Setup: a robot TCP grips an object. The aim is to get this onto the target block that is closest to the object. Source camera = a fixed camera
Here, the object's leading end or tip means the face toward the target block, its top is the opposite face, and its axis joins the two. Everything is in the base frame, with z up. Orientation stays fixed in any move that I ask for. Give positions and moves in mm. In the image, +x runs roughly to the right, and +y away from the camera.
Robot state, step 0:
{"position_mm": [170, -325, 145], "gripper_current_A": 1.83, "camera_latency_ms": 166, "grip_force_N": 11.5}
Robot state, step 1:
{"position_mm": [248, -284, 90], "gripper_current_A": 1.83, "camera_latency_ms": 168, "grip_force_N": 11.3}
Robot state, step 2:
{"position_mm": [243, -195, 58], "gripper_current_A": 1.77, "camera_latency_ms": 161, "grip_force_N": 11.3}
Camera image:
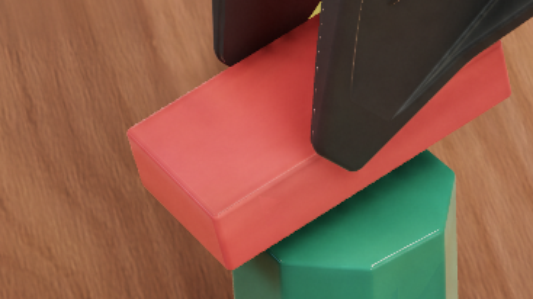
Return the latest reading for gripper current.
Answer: 1.77 A

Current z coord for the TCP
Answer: 58 mm
